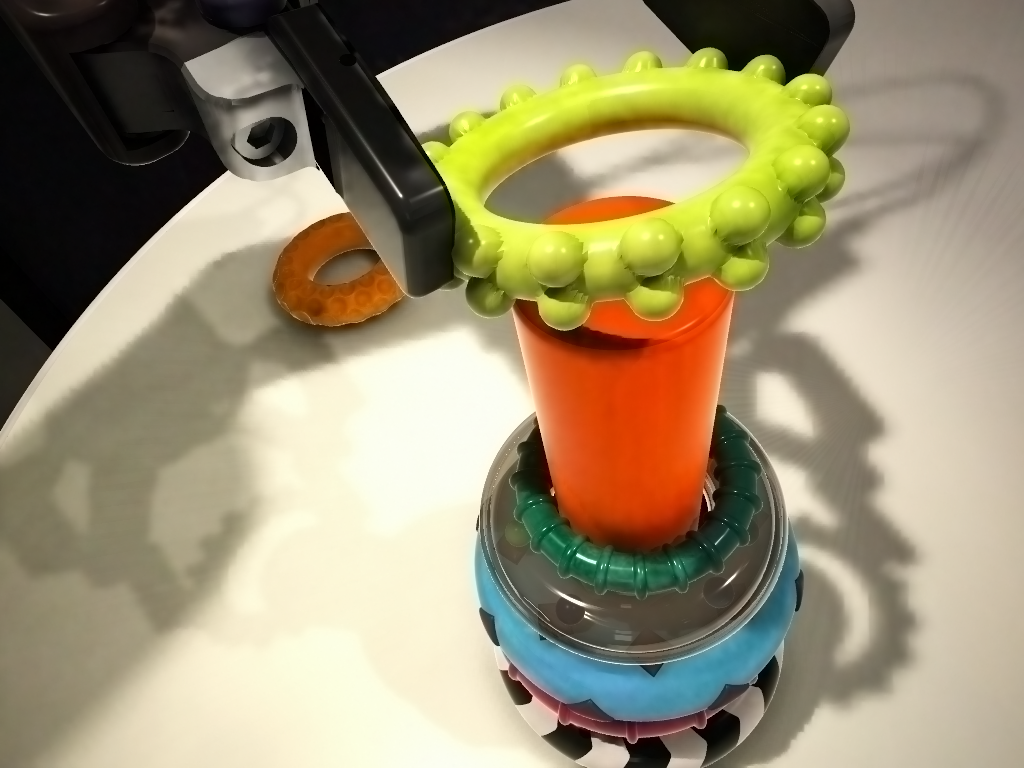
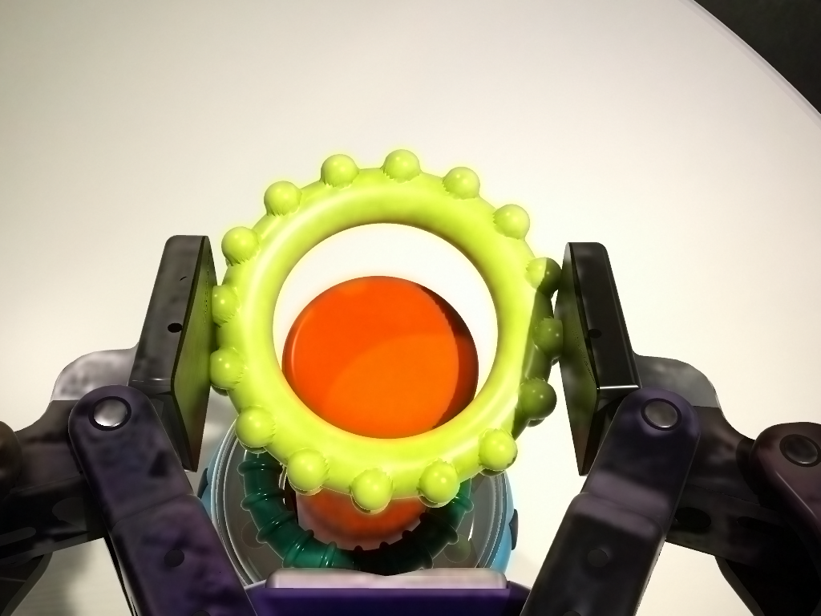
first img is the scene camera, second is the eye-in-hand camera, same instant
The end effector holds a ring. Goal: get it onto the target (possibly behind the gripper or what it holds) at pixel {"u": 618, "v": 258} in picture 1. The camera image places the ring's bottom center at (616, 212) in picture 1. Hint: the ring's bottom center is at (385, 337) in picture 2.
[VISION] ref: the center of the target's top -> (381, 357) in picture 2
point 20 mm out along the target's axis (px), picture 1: (614, 161)
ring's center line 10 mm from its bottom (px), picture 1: (607, 155)
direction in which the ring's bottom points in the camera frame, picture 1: [0.22, 0.74, 0.64]
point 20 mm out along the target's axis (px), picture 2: (388, 313)
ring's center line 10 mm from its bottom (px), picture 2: (386, 324)
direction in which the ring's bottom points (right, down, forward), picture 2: [-0.05, 0.26, 0.97]
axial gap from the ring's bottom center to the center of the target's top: 10.1 mm
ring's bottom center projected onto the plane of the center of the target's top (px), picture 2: (382, 358)
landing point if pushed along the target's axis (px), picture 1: (617, 258)
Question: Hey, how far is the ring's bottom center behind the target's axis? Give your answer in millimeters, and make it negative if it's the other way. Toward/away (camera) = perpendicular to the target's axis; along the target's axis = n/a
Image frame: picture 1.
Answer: 0.1
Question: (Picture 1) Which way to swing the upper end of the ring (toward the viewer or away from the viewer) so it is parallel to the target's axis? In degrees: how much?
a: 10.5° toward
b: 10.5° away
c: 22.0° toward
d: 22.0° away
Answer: a
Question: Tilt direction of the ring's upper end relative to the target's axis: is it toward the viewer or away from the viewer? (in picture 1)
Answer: away
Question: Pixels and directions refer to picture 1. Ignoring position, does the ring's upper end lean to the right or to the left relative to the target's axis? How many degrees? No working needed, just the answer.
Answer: 5.2° left
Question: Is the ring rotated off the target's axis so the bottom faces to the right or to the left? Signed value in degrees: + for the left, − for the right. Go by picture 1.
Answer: -5.2
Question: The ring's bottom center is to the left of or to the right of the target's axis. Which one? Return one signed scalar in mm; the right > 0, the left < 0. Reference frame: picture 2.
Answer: 0.1
